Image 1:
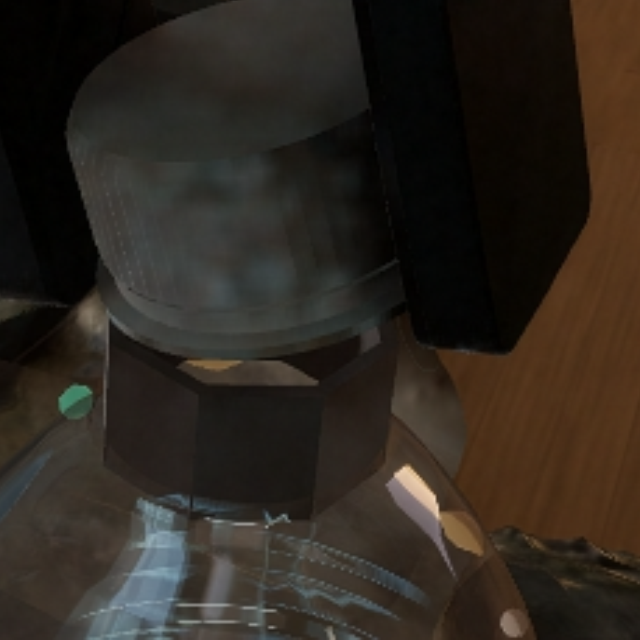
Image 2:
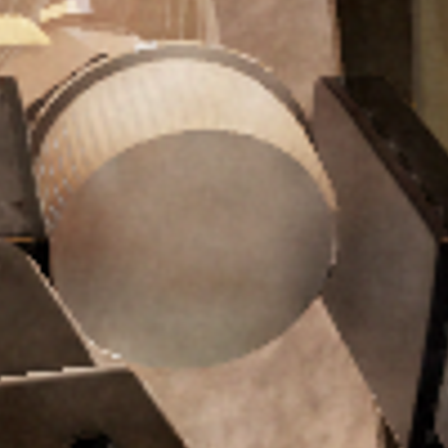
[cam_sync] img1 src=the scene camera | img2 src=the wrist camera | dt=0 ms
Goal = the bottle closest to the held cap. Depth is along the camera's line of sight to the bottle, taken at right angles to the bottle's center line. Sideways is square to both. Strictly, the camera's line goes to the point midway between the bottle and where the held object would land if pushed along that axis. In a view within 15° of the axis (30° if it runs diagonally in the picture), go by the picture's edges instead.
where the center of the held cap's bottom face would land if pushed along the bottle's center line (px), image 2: (138, 154)
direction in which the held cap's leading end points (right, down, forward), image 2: [0.00, -0.48, 0.88]
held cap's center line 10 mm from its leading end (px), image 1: (262, 133)
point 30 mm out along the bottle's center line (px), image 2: (243, 266)
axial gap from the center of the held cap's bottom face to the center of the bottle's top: 7 mm

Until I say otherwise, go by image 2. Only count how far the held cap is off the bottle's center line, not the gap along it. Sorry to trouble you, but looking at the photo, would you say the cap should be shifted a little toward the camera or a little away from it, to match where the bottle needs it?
toward

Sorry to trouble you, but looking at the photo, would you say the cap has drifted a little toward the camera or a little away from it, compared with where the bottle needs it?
away
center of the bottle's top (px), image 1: (251, 310)
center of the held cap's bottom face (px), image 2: (165, 176)

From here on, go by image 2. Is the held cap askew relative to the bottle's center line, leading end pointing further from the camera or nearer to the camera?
further
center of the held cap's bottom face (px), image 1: (290, 242)

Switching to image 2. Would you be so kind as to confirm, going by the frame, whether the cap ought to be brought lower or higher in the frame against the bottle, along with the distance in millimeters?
Lower, 2 mm

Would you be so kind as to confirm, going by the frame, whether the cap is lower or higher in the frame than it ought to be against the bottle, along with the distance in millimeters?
Higher, 2 mm
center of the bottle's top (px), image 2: (114, 161)
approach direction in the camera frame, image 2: [-0.25, -0.33, 0.91]
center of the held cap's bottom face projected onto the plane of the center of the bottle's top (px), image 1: (283, 318)

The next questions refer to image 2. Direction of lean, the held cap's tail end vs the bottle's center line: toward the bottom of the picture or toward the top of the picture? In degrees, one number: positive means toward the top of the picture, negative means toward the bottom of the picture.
-16

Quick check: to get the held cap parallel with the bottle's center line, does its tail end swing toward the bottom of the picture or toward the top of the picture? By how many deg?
16 deg up

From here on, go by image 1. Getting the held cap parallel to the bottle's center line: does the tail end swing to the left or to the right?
right

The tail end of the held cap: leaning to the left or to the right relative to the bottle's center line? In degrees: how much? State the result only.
17 deg left
